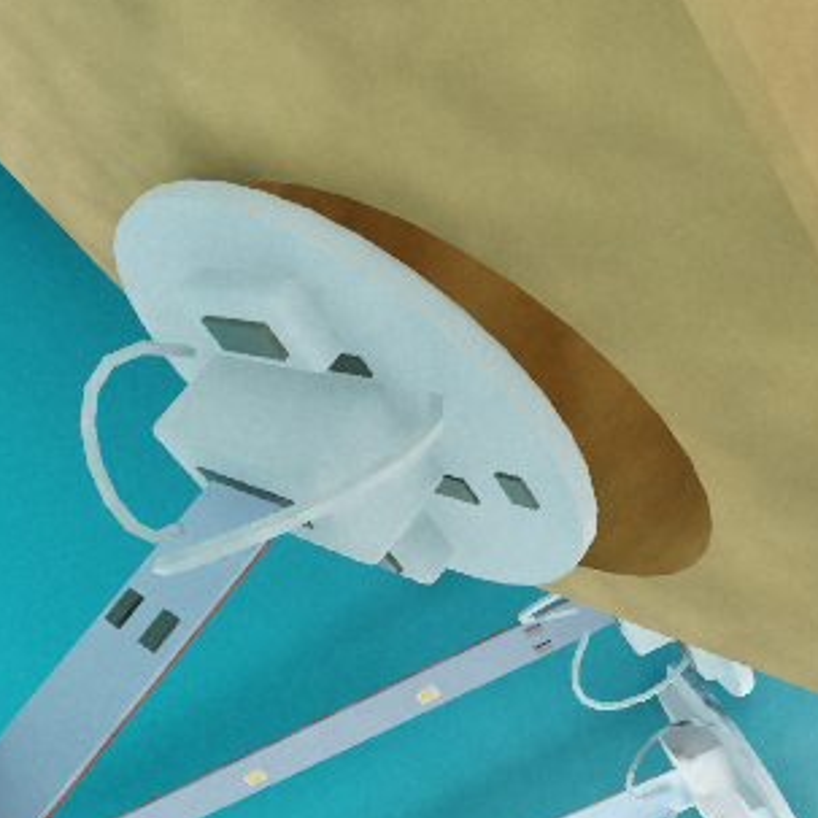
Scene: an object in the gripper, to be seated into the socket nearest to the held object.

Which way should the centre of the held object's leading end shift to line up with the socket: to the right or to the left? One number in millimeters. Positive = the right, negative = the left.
5.3

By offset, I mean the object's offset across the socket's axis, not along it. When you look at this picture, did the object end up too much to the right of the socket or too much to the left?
left

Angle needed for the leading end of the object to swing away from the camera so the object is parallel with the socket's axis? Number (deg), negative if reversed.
-4

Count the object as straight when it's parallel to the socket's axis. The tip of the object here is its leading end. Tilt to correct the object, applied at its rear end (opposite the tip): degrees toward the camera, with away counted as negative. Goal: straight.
-4°

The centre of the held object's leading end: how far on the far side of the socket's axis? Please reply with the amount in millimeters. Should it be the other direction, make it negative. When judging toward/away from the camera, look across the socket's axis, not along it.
0.6

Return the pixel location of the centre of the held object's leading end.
(341, 385)

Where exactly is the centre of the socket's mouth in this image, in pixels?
(425, 393)

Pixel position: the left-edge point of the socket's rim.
(200, 225)

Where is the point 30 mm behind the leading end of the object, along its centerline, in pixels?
(90, 692)

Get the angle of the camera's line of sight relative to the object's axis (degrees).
68°

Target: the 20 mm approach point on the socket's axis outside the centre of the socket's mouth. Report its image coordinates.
(262, 597)

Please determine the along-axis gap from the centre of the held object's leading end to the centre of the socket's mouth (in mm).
3.3 mm

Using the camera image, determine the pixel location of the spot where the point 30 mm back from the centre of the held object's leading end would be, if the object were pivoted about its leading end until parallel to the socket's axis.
(92, 693)

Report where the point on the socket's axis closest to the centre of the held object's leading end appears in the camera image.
(399, 425)

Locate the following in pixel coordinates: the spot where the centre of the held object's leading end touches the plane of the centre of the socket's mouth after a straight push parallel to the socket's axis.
(367, 353)
